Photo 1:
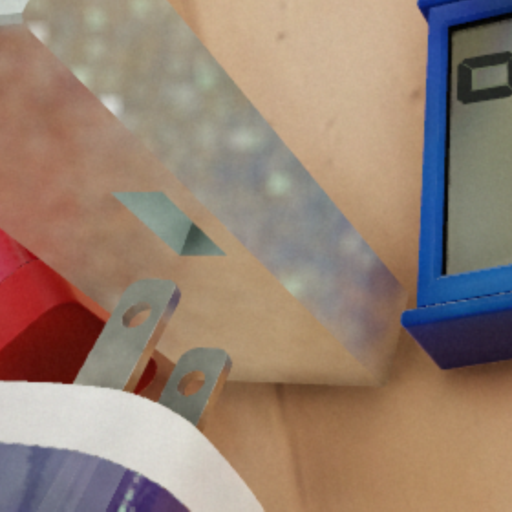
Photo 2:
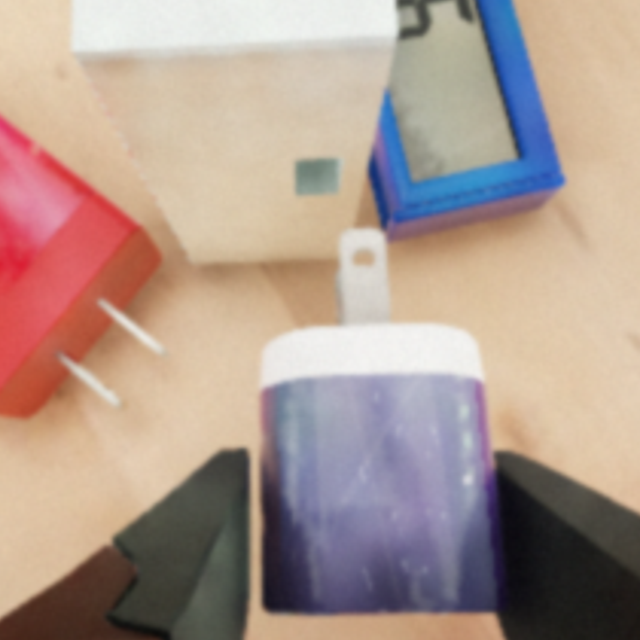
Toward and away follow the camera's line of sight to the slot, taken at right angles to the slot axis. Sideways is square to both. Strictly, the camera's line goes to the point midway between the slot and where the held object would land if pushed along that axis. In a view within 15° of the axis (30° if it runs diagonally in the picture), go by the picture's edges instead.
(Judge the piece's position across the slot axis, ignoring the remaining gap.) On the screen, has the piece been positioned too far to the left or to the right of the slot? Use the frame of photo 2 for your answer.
It has been positioned too far to the right.
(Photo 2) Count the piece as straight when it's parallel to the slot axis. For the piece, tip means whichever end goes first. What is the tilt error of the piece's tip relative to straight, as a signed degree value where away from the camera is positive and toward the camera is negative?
+10°
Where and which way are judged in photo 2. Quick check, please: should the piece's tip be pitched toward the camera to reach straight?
Yes
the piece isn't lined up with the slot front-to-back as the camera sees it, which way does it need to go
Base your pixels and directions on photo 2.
forward, toward the camera
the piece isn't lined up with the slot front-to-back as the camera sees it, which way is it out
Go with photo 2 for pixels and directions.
back, away from the camera
